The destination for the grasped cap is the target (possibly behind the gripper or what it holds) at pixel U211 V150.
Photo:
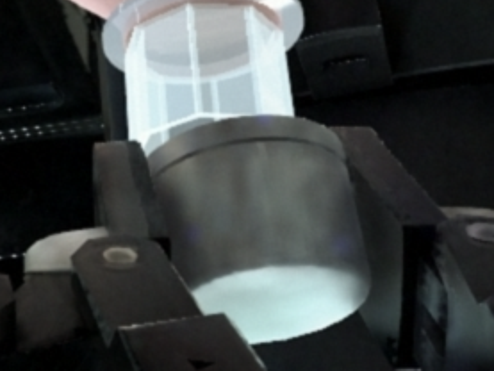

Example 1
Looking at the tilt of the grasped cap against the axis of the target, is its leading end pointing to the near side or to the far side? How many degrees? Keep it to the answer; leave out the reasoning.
far side, 5°
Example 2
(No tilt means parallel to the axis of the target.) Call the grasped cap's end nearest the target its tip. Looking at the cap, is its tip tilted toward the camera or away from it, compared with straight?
away
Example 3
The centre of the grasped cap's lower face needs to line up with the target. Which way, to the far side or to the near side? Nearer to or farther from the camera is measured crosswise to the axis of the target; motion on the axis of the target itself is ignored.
far side
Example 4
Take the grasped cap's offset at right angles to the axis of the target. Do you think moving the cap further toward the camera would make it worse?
Yes
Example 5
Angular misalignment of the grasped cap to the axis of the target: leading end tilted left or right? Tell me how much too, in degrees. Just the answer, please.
left, 4°
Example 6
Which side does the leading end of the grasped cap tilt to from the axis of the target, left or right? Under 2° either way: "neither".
left
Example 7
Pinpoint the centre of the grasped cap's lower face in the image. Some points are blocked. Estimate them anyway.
(238, 167)
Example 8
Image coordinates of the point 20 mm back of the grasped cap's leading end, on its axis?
(261, 285)
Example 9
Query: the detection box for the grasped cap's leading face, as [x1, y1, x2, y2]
[137, 110, 342, 215]
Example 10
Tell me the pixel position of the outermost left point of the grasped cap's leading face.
(136, 183)
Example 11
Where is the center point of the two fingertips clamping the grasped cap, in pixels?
(229, 191)
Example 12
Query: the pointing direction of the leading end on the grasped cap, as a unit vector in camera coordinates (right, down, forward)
[-0.07, -0.82, 0.57]
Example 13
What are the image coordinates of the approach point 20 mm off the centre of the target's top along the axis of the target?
(223, 270)
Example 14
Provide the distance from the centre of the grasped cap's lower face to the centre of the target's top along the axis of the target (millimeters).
4.1 mm
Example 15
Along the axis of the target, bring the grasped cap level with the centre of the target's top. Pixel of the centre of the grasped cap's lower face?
(235, 143)
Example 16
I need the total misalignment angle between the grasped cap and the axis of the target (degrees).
6°
